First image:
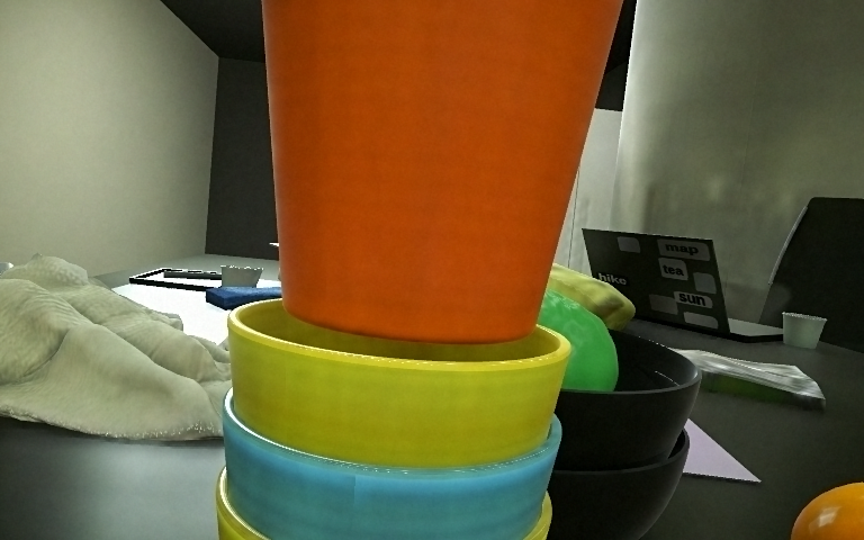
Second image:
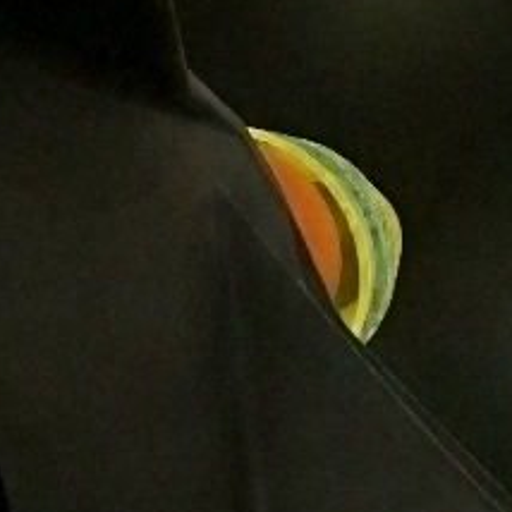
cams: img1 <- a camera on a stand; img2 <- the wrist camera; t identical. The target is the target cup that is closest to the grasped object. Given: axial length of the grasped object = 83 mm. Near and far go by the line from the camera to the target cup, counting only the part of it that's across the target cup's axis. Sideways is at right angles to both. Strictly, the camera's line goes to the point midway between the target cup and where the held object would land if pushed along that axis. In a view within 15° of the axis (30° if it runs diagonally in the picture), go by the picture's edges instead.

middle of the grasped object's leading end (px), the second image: (232, 256)
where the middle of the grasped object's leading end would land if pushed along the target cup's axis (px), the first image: (408, 329)
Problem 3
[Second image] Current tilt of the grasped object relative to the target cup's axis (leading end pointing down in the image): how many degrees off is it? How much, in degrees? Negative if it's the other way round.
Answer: 0
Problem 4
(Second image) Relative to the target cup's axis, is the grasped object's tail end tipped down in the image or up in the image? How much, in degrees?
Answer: 0°
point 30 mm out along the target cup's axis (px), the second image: (153, 290)
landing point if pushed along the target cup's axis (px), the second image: (236, 255)
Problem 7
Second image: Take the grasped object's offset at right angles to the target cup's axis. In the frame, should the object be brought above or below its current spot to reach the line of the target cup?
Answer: Below
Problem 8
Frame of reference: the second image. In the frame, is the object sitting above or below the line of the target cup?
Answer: Above
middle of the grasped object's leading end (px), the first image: (409, 319)
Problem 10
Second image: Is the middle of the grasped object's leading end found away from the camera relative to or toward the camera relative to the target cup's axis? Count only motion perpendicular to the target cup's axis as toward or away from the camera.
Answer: toward
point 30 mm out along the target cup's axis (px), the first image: (414, 195)
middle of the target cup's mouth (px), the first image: (402, 322)
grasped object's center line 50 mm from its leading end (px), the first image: (432, 91)
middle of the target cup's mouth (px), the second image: (214, 276)
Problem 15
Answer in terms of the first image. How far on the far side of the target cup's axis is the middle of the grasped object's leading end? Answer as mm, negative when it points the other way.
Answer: -8
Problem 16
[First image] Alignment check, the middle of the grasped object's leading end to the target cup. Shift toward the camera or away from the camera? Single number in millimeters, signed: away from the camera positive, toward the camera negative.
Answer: 8
